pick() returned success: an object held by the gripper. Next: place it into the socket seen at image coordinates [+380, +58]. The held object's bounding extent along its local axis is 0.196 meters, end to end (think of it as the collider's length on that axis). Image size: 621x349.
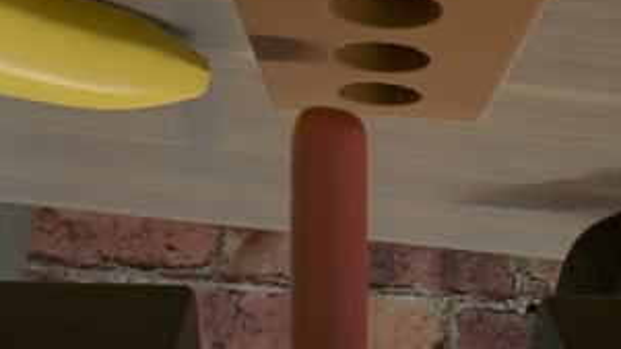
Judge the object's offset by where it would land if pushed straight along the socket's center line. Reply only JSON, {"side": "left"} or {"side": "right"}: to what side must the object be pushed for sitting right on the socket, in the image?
{"side": "right"}
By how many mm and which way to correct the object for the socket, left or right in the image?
10 mm right
